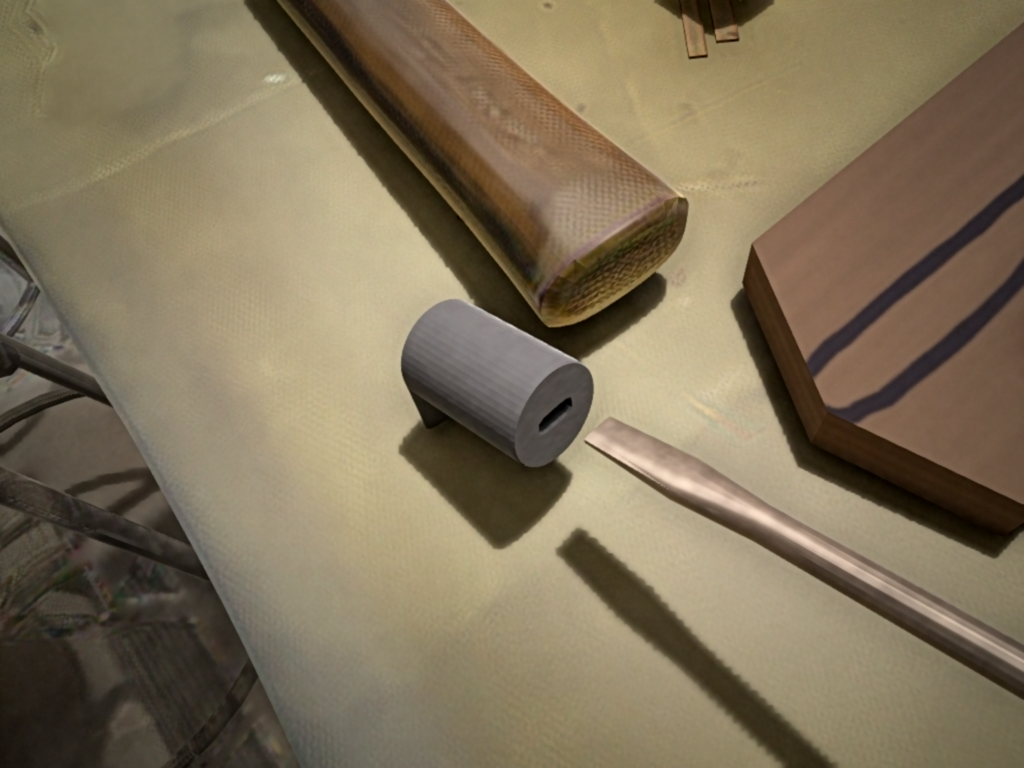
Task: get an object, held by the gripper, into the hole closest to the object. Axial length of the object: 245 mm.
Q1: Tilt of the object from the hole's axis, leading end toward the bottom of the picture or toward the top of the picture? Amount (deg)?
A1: down, 1°
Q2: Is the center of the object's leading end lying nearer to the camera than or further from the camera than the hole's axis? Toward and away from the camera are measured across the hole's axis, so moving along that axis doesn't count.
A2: nearer
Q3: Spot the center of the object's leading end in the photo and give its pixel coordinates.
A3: (597, 429)
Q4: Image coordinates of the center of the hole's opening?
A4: (555, 415)
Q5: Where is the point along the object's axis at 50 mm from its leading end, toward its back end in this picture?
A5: (879, 590)
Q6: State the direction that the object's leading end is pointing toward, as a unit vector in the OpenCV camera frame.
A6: [-0.70, -0.40, 0.59]
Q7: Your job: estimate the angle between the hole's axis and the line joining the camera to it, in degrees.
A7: 58°
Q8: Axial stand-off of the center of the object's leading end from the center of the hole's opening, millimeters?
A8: 9.4 mm
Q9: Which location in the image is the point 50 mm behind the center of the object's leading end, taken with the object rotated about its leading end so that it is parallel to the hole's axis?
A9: (878, 594)
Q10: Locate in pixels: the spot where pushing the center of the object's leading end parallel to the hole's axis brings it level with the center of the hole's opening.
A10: (557, 406)
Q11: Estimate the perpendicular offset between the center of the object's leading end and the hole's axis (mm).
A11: 2.1 mm
